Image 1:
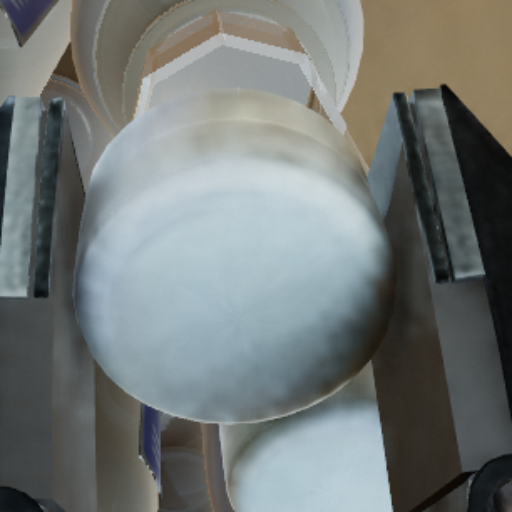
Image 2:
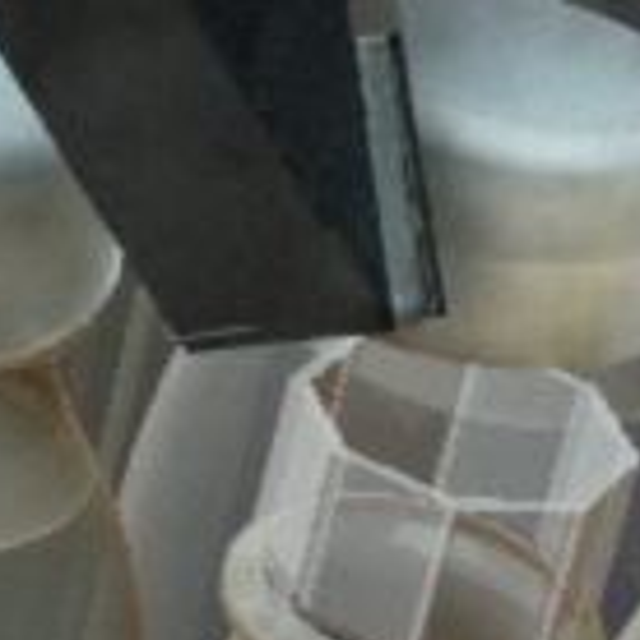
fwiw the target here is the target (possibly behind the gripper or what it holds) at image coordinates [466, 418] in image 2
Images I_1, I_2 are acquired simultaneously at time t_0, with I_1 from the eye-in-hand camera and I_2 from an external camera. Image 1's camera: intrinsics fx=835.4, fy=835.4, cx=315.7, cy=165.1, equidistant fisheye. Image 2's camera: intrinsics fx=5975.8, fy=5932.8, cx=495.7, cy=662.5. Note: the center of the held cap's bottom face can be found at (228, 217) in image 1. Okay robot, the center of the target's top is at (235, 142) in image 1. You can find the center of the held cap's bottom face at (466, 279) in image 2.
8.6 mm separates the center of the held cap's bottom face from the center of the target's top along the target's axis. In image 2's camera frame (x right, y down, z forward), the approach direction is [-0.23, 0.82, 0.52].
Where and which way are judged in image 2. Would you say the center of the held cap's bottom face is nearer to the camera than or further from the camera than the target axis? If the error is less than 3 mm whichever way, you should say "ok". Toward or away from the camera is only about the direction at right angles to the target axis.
further
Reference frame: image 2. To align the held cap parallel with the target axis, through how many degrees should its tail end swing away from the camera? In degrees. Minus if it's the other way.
-5
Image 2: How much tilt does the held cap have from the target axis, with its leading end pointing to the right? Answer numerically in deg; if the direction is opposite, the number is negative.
+4
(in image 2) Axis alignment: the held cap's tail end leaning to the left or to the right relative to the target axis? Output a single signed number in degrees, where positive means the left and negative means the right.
+4
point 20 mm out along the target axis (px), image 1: (248, 211)
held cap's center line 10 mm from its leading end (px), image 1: (233, 268)
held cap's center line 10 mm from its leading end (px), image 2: (489, 158)
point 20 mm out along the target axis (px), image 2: (529, 190)
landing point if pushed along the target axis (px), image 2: (439, 375)
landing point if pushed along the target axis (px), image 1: (224, 188)
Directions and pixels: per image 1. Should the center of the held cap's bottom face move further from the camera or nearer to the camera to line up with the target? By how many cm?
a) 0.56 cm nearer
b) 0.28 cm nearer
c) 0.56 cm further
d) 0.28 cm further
a
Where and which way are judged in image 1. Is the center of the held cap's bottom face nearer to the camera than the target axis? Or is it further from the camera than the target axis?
further
